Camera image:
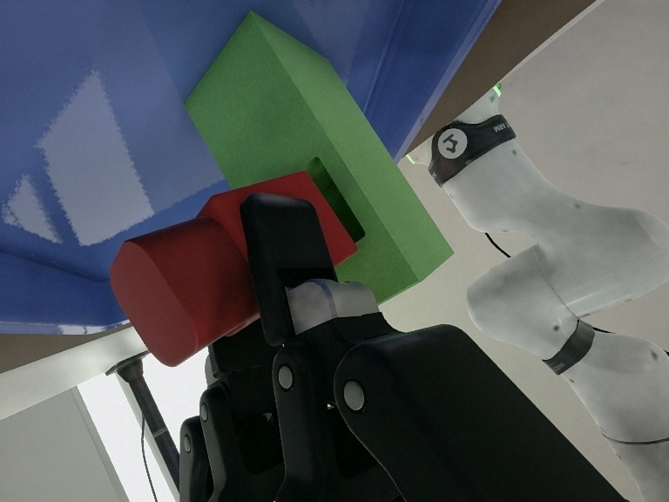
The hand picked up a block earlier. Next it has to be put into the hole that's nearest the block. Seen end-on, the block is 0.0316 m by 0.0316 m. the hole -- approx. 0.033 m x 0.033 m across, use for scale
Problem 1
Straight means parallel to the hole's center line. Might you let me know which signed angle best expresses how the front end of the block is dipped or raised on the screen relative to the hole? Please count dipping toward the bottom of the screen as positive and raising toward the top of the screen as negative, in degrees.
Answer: -10.4°
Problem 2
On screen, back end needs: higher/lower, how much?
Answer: Higher, 10.4°
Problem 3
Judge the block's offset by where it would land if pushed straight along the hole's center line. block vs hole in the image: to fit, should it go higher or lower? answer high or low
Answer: high
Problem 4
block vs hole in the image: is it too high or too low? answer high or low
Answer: low
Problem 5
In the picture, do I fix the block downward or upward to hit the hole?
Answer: Fix it upward in the picture.
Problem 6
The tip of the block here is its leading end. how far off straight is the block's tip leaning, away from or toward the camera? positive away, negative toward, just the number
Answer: -7.8°
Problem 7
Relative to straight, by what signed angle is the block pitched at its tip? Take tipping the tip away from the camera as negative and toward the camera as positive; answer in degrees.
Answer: +7.8°
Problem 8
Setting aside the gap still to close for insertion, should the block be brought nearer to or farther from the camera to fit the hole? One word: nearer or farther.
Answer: farther
